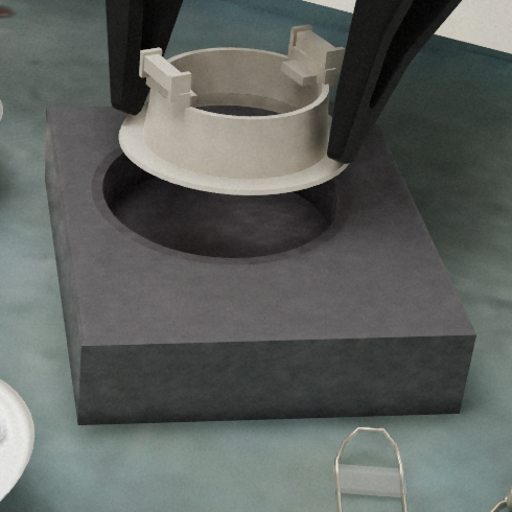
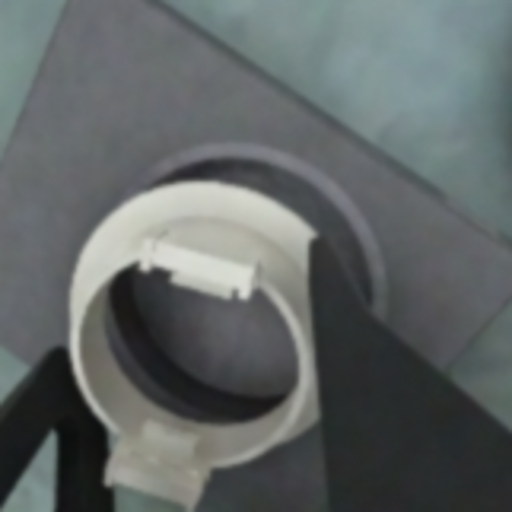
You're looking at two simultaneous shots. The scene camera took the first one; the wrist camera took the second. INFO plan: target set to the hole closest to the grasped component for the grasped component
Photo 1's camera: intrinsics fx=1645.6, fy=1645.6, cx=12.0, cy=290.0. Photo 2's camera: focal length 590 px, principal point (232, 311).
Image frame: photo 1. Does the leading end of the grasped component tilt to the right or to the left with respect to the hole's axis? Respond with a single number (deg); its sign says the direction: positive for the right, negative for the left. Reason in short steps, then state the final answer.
Leading end at (234, 144)
20 mm back along its center line: (240, 74)
If it were straight, that would be at (241, 77)
The difference has a component of 1.0 px to the left
At about 3.88 px/mm, that's 1.0 / 3.88 = 0.3 mm
Its rear end leans asin(0.3 / 20) = 1° that way, so its leading end points to the right
Answer: 1
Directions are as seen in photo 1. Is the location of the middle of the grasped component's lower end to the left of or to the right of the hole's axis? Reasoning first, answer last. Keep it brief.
Leading end at (234, 144), hole at (220, 190)
Gap along the axis ≈ 14.6 mm
Pushed straight in, it lands at (230, 190)
Its miss has a component of 9.7 px to the right
Scale that way ≈ 3.71 px/mm
Offset = 9.7 / 3.71 = 2.6 mm
Answer: right
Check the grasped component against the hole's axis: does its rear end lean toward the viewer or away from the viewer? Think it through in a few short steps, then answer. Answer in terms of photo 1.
If it were straight, the grasped component would be seen about 60° from end-on
It's seen about 64° from end-on
Its rear end leans 64 - 60 = 4° away from the viewer, so its leading end points toward the viewer
Answer: away
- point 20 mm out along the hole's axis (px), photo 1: (226, 126)
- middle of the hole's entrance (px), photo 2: (232, 297)
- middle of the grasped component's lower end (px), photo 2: (208, 327)
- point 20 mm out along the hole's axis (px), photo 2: (206, 326)
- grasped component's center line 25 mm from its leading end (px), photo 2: (174, 382)
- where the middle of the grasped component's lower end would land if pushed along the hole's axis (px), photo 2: (227, 306)
